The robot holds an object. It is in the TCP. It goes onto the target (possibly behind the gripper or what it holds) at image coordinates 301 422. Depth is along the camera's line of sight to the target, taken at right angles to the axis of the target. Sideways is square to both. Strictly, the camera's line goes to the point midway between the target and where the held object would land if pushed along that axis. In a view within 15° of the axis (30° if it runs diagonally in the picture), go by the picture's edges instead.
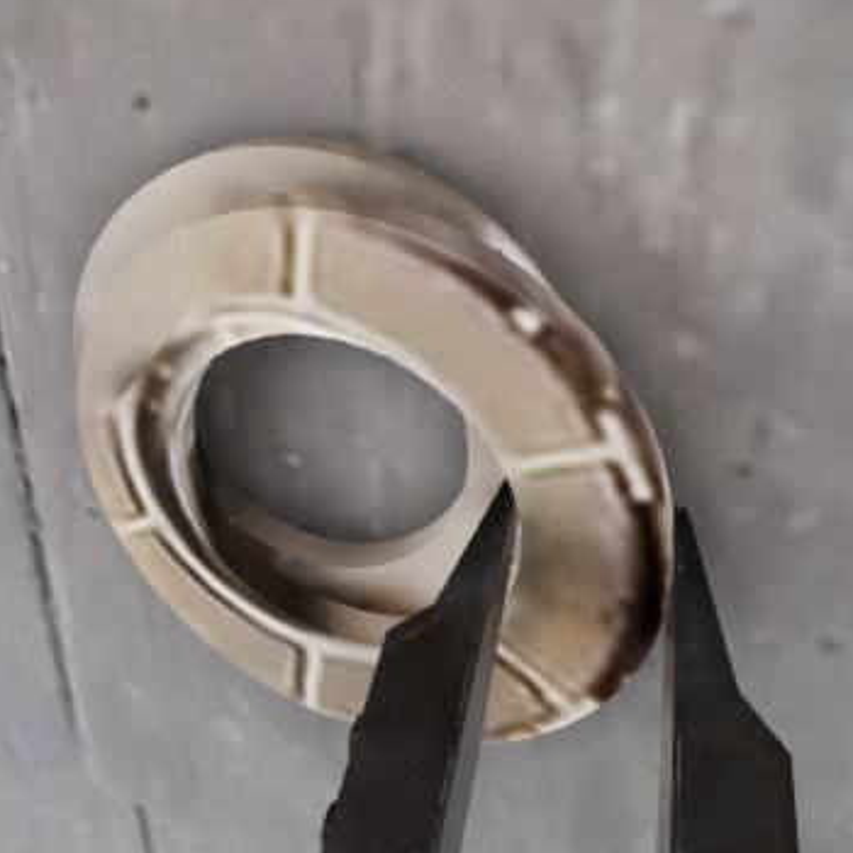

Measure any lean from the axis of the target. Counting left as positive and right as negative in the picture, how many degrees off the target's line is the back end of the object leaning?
-2.2°
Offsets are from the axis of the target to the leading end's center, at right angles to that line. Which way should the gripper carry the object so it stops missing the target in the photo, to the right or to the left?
It should carry it to the left.
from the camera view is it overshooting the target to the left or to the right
to the right
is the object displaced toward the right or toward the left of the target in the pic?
toward the right
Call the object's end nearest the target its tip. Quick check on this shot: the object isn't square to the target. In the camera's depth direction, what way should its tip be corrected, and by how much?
Away from the camera, 2.5°
